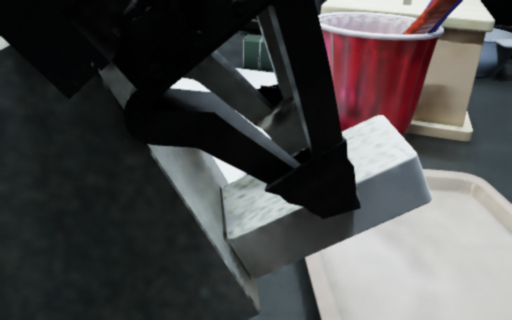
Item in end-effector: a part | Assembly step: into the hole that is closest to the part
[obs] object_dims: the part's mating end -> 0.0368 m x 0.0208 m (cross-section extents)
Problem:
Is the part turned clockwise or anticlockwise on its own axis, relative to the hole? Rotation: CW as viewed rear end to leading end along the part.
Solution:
Anticlockwise
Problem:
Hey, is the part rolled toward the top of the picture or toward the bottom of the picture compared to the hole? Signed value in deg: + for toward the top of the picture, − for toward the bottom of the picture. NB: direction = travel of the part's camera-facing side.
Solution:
-2
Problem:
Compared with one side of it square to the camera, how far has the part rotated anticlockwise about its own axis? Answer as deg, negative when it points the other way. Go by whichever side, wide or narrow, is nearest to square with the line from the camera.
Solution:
+35
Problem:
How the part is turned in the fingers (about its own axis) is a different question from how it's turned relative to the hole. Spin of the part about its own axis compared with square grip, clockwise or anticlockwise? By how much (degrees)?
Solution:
2° anticlockwise
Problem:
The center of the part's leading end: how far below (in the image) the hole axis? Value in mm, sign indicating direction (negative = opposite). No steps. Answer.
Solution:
+0.6
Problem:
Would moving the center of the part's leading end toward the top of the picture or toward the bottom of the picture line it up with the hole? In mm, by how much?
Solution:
0.6 mm up
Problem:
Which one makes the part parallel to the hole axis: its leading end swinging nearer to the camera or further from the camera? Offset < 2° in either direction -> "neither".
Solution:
neither
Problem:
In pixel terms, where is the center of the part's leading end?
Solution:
(235, 231)
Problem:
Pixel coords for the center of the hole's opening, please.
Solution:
(234, 230)
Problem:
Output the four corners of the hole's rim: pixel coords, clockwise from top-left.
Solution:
(219, 185), (243, 223), (251, 280), (223, 239)
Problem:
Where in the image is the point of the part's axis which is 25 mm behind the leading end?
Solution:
(294, 204)
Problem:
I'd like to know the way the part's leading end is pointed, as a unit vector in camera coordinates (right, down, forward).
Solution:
[-0.90, 0.43, 0.11]
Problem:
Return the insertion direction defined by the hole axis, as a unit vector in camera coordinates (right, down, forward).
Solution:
[-0.89, 0.44, 0.12]
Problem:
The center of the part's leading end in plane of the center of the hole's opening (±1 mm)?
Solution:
Yes
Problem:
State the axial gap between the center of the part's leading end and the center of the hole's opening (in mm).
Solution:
0.4
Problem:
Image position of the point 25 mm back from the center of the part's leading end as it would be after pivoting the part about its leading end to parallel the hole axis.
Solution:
(294, 203)
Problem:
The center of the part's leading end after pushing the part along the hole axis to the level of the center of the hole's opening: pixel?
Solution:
(235, 231)
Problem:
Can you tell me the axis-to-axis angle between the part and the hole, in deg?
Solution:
1
